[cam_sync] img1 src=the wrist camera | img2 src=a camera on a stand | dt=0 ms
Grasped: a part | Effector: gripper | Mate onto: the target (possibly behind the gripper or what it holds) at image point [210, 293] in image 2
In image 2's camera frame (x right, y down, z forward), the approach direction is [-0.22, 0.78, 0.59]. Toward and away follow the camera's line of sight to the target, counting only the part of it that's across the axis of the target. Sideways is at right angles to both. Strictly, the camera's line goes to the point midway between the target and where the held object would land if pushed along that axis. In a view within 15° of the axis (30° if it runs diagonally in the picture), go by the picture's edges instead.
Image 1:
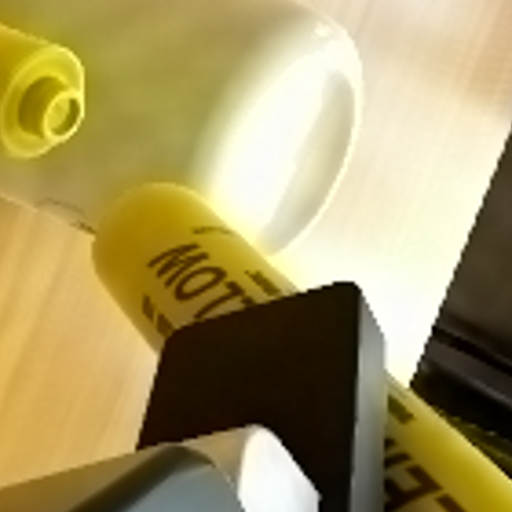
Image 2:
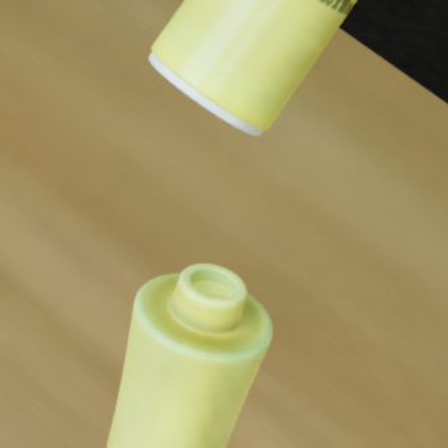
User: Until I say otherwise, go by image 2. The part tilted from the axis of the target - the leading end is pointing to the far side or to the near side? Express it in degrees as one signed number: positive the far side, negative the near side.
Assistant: -24
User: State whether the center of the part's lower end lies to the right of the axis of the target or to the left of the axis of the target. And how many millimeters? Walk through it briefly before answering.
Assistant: Leading end at (203, 97), target at (210, 293)
Gap along the axis ≈ 24.9 mm
Pushed straight on, it lands at (158, 253)
Its miss has a component of 61.4 px left
Scale that way ≈ 7.65 px/mm
Offset = 61.4 / 7.65 = 8.0 mm
Answer: left, 8.0 mm
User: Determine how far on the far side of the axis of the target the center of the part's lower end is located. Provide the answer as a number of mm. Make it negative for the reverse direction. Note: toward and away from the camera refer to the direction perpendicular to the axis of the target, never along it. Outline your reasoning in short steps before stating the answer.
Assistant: Image 2: leading end at (203, 97), target at (210, 293)
Image 1: leading end at (151, 241), target at (55, 112)
Let g be the gap along the axis, d the offset away from image 2's camera, and s the offset to the right in image 2
s ≈ -8.0 mm
In image 2 it looks 23.7 mm out along the axis: 0.83 g + 0.56 d + 0.01 s = 23.7
In image 1 it looks 20.6 mm out along the axis: 0.76 g - 0.41 d - 0.5 s = 20.6
Solving: g = 24.9 mm, d = 5.6 mm
Answer: 5.6
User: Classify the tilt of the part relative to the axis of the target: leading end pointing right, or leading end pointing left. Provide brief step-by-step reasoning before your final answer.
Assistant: Leading end at (203, 97)
10 mm back along its center line: (248, 33)
If it were straight, that would be at (221, 32)
The difference has a component of 25.4 px right
At about 7.9 px/mm, that's 25.4 / 7.9 = 3.2 mm
Its rear end leans asin(3.2 / 10) = 19° that way, so its leading end points left
Answer: left
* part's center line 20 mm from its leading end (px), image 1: (202, 296)
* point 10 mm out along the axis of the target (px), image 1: (101, 137)
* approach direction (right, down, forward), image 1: [-0.77, -0.35, 0.53]
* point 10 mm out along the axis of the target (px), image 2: (229, 232)
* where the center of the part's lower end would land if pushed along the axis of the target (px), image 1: (34, 171)
